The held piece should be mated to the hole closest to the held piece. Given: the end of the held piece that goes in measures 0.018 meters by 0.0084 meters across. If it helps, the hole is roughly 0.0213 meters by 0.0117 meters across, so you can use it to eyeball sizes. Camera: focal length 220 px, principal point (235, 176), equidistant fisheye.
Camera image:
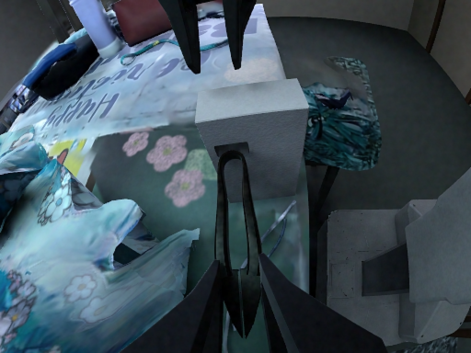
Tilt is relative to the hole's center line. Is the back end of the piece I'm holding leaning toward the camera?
No.

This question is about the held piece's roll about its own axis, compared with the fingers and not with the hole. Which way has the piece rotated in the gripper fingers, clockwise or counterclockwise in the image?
Counterclockwise

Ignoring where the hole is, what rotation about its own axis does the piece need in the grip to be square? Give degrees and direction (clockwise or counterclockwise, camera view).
11° clockwise
